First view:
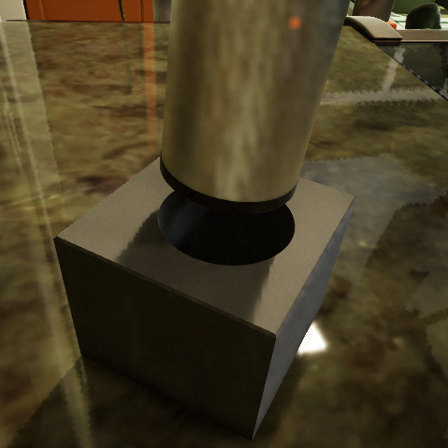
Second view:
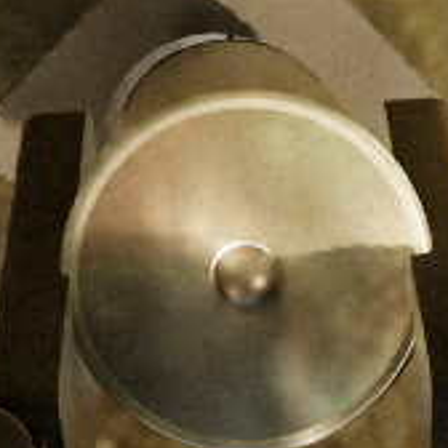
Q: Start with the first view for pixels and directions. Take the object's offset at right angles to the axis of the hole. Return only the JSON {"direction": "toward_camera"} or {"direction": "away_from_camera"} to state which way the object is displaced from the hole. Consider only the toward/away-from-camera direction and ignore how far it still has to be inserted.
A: {"direction": "away_from_camera"}

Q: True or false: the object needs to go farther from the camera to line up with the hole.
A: False

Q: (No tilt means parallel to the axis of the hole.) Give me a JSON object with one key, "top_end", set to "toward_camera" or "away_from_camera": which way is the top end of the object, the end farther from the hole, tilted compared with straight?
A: {"top_end": "away_from_camera"}

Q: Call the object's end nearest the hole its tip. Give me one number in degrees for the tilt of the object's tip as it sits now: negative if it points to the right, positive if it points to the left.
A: +4°

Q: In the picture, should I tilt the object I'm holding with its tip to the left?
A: No

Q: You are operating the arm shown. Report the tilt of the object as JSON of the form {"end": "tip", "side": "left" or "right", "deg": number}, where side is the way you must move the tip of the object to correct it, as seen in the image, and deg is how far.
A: {"end": "tip", "side": "right", "deg": 4}
